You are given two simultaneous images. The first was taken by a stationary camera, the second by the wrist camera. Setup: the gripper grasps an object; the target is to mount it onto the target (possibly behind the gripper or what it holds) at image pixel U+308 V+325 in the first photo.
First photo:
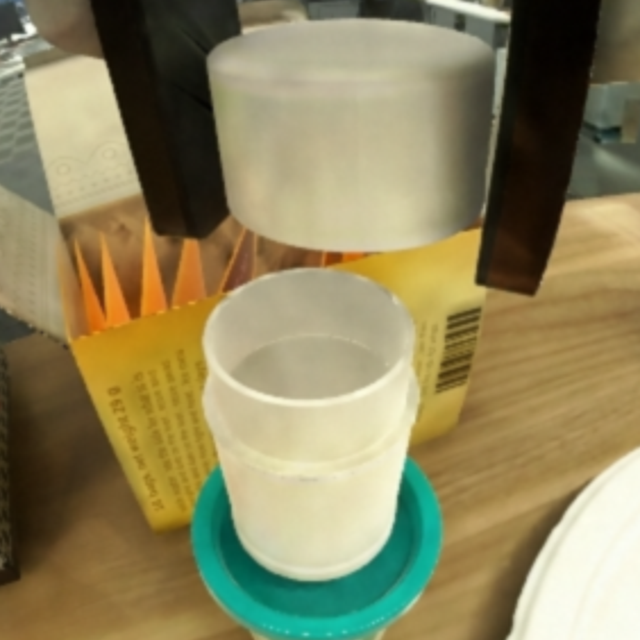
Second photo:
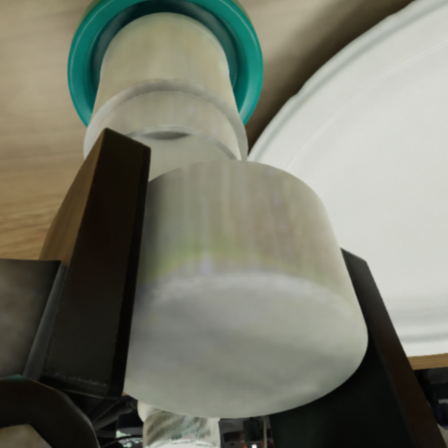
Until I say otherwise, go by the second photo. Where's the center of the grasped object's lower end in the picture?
(218, 248)
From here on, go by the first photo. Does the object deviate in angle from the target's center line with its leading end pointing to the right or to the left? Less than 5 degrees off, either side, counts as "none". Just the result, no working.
none
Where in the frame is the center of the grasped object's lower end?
(355, 187)
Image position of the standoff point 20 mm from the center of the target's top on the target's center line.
(299, 195)
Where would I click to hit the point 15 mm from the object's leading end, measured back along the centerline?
(351, 75)
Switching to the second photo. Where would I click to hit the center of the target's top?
(165, 195)
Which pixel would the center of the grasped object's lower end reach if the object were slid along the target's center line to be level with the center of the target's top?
(210, 176)
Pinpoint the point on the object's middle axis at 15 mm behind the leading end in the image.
(225, 332)
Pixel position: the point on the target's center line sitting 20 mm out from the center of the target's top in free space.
(165, 278)
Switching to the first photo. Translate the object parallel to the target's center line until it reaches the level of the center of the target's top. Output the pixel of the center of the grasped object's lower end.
(355, 298)
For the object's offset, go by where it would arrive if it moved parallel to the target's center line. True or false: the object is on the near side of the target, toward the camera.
False
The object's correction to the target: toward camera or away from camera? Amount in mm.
Toward camera, 6.2 mm.
